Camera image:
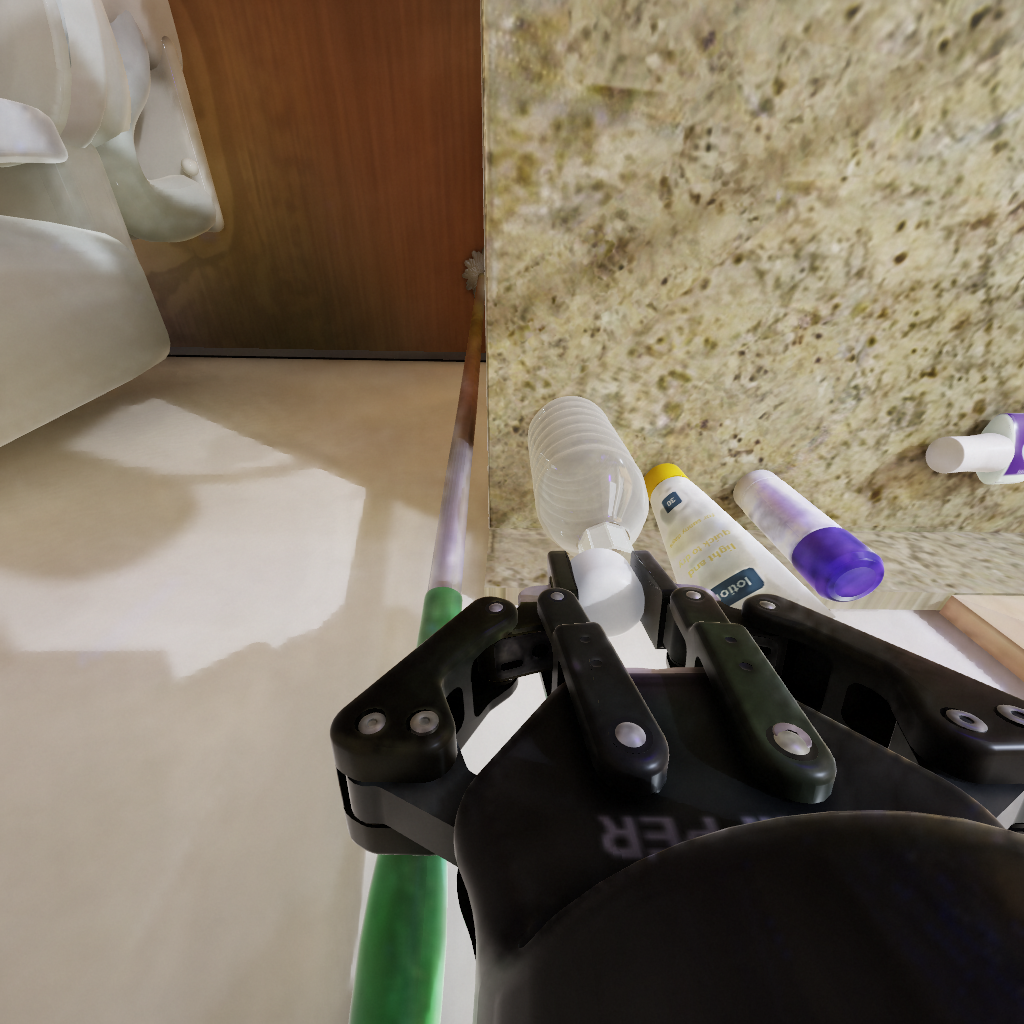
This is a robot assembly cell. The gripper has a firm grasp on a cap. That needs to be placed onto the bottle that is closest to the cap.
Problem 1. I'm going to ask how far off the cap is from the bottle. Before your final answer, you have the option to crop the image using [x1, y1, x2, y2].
[530, 520, 700, 690]
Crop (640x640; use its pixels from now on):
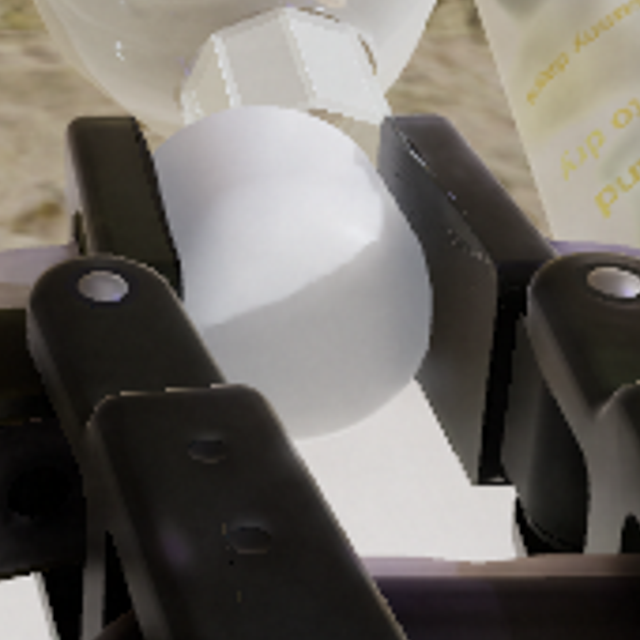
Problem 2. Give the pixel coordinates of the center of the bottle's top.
(310, 183)
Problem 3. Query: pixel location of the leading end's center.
(254, 229)
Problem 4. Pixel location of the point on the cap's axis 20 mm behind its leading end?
(293, 317)
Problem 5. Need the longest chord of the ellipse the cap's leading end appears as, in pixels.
268 px
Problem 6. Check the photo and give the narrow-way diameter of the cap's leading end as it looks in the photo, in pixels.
242 px
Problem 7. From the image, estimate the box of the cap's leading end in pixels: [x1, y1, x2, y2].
[120, 104, 388, 349]
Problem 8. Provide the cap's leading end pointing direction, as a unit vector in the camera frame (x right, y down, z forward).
[0.01, -0.26, 0.97]
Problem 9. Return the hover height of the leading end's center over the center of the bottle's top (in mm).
5.6 mm
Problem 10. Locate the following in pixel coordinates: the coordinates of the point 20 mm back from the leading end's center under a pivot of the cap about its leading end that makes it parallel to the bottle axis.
(290, 364)
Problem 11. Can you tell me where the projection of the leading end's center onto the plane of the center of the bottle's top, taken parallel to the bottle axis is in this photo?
(245, 196)
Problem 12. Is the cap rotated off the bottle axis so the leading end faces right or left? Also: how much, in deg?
left, 4°
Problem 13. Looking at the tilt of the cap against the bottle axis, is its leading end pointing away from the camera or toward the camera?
away
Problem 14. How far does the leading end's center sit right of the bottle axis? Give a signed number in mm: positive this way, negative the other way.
-7.2
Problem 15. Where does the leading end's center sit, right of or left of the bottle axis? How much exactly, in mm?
left, 7.2 mm
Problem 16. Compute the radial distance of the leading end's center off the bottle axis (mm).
7.3 mm
